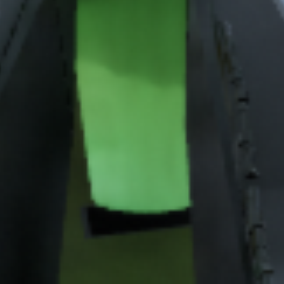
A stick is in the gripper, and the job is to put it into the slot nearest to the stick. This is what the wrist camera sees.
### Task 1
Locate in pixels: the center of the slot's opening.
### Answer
[145, 215]
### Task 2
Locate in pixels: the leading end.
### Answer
[146, 204]
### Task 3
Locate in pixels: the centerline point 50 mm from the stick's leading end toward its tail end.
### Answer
[132, 22]
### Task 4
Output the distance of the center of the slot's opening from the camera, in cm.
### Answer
21.1 cm
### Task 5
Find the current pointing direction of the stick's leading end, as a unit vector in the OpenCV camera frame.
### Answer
[0.01, 0.54, 0.84]
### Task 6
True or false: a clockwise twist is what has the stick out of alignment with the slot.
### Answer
True
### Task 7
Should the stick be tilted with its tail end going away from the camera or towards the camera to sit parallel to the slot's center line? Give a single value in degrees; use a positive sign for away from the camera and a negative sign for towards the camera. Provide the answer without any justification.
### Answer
+7.4
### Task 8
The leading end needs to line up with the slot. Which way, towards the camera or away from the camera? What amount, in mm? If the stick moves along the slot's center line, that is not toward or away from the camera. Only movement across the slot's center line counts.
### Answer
away, 0.5 mm
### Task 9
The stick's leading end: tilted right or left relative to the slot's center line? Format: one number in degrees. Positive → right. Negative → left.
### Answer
+7.0
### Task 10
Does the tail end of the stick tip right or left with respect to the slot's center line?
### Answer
left
